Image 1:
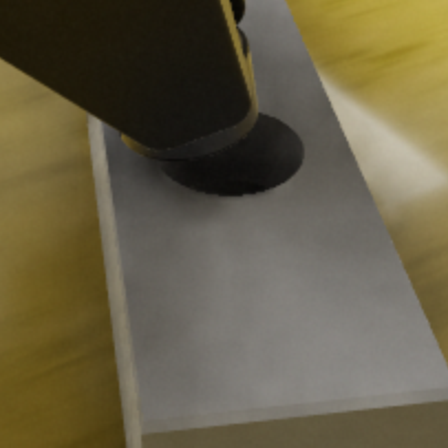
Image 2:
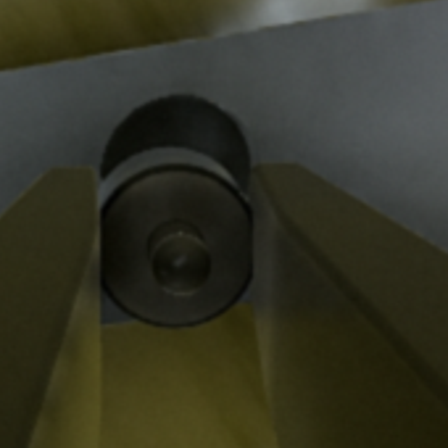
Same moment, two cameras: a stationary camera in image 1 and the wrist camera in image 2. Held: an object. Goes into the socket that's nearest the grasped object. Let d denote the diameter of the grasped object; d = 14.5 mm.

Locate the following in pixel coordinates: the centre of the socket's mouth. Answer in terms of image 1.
(229, 149)

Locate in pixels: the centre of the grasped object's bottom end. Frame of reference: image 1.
(189, 120)

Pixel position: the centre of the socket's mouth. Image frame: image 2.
(181, 176)

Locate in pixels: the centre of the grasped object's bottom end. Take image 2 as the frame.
(168, 223)

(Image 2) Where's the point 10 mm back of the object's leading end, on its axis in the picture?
(177, 252)

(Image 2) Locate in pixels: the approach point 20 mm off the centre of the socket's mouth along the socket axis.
(196, 196)

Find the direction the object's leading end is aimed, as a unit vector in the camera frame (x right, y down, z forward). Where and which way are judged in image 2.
[-0.03, -0.09, 1.00]

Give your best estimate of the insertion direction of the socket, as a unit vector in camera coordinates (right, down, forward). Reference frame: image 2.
[0.00, 0.04, 1.00]

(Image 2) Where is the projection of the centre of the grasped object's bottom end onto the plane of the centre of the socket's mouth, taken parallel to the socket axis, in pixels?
(167, 220)

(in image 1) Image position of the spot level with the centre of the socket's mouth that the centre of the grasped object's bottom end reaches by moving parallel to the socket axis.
(189, 141)

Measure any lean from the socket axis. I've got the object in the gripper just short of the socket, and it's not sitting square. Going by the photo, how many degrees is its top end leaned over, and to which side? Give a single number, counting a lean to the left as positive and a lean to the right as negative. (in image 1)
8°

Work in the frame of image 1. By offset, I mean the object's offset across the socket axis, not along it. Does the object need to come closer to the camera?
Yes.

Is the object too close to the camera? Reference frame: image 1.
No.

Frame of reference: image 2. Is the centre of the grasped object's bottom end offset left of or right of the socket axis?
left

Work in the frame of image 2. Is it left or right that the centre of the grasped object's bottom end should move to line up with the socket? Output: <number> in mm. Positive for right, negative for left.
1
